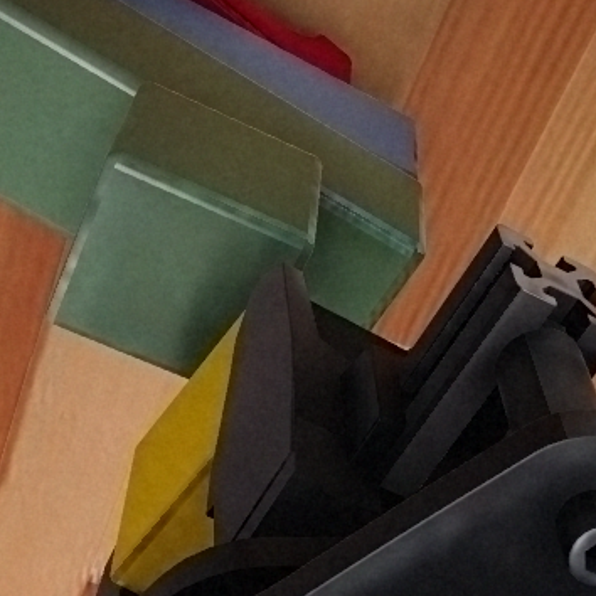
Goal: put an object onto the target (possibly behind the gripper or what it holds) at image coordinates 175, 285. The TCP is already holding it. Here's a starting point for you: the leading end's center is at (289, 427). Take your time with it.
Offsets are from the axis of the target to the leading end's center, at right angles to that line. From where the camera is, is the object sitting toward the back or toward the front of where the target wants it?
back
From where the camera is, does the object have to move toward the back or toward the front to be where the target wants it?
front
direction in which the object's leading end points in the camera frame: [0.00, -0.57, 0.82]
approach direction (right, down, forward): [0.06, -0.58, 0.81]
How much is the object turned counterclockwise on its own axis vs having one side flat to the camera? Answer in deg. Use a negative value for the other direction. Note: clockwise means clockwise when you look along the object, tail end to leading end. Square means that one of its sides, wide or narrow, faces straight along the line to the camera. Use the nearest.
-34.4
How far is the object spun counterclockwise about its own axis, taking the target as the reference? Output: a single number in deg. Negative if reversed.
-11.6
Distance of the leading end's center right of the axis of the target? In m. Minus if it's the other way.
0.0187
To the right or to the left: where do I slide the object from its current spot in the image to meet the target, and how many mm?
To the left, 18.7 mm
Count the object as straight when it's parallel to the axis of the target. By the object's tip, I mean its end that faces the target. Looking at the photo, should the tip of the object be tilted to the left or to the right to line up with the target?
To the right.
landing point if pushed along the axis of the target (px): (299, 350)
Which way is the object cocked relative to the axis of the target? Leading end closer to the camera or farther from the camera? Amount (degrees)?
1.2° farther
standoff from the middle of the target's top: 0.0187 m
